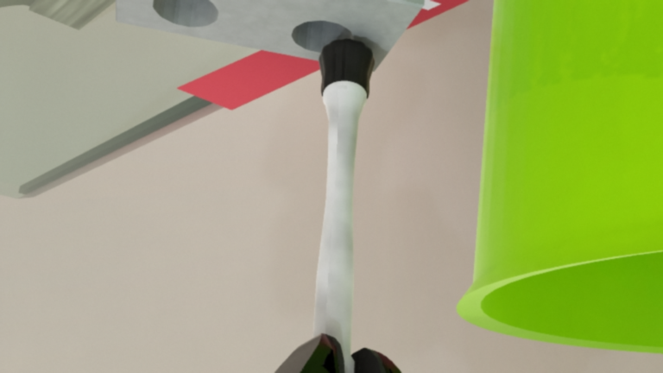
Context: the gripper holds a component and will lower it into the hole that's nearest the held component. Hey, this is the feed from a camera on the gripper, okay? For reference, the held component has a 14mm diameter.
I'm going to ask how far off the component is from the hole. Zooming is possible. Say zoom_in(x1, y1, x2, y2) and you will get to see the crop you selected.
zoom_in(220, 0, 510, 290)
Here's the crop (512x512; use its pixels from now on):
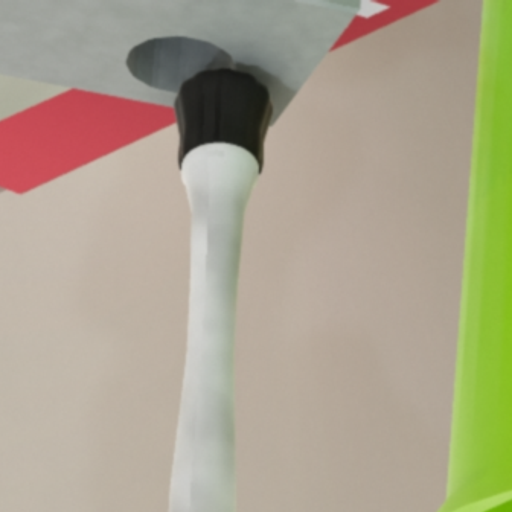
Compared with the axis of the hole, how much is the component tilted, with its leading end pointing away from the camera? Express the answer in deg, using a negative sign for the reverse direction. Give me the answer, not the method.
15
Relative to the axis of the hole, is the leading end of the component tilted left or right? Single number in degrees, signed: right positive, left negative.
0
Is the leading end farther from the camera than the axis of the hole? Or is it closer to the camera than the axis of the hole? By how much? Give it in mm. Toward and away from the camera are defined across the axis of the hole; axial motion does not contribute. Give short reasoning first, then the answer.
Leading end at (223, 100), hole at (180, 65)
Gap along the axis ≈ 3.0 mm
Pushed straight in, it lands at (225, 81)
Its miss has a component of 12.6 px farther from the camera
Scale that way ≈ 3.52 px/mm
Offset = 12.6 / 3.52 = 3.6 mm
Answer: Farther, 3.6 mm
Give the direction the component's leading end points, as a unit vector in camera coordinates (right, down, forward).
[0.05, -0.84, 0.55]
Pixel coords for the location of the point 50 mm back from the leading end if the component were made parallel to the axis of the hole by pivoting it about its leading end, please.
(202, 436)
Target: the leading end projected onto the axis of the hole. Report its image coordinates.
(179, 84)
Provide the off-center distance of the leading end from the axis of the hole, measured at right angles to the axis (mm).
7.4 mm
